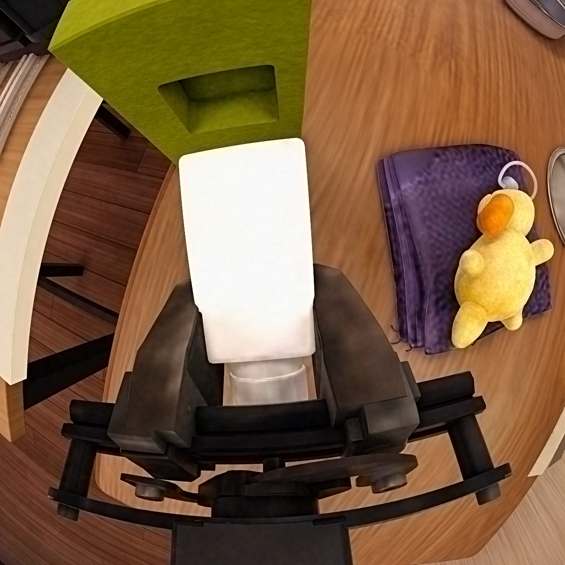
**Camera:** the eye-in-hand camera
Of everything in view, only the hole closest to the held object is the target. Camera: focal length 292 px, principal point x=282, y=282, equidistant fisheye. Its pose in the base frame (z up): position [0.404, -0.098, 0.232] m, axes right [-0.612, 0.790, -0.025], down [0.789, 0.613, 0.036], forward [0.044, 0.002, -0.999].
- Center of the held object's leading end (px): x=248, y=169
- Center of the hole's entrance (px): x=224, y=103
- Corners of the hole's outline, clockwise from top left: x=154, y=86, x=275, y=63, x=279, y=121, x=190, y=134
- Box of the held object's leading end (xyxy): [176, 134, 303, 196]
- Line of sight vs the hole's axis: 56°
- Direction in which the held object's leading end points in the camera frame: [-0.10, -0.99, 0.08]

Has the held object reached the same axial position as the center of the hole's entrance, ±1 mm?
No
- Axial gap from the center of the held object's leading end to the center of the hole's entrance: 24.7 mm
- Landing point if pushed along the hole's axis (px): x=243, y=104

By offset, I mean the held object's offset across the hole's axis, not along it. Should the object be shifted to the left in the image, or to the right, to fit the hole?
It should be shifted to the left.

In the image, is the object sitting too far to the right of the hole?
Yes

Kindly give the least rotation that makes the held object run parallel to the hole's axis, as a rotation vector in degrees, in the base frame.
[-4, 5, -1]

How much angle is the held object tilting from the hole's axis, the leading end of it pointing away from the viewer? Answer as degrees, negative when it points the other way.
6

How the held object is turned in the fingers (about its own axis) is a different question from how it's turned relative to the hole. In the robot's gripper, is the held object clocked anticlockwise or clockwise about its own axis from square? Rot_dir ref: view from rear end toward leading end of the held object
Anticlockwise

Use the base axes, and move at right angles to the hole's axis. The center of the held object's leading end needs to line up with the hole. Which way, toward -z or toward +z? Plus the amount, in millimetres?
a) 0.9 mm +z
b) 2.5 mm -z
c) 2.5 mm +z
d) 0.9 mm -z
c

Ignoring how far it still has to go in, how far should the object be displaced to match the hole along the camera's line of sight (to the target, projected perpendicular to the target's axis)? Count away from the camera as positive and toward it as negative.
-1.6 mm

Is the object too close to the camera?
No.

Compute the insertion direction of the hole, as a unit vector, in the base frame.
[-0.73, -0.68, 0.00]

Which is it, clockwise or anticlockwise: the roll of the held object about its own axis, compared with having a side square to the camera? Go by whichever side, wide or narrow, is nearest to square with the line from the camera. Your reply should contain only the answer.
Anticlockwise

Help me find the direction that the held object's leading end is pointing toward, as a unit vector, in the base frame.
[-0.72, -0.69, -0.11]
